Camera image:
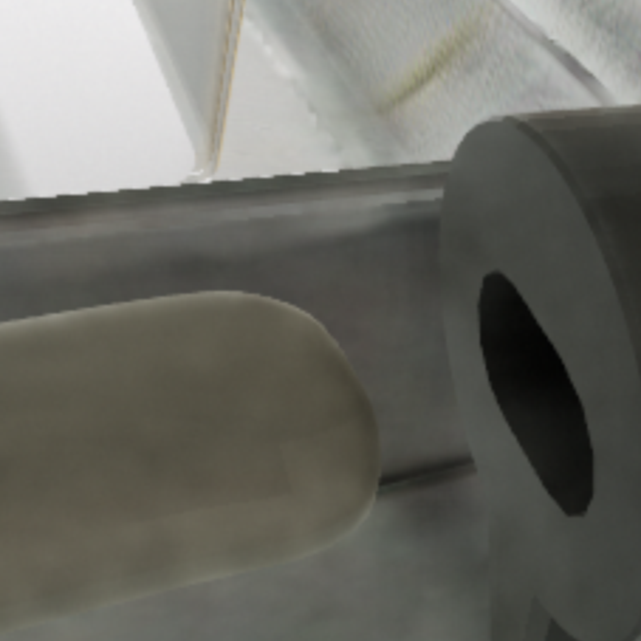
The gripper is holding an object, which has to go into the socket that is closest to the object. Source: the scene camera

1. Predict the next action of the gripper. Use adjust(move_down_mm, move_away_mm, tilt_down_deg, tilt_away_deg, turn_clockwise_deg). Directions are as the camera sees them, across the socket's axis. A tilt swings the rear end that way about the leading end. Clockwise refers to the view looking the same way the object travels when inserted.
adjust(2.4, -1.3, -2, 1, 0)
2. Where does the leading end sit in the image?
(356, 400)
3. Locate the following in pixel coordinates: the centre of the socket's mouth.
(532, 392)
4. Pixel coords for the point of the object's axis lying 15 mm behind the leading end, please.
(160, 446)
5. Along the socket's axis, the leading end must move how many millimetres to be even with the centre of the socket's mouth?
14.7 mm
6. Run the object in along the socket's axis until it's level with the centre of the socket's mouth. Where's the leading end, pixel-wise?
(521, 368)
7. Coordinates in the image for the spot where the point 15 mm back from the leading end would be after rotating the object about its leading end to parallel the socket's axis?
(158, 439)
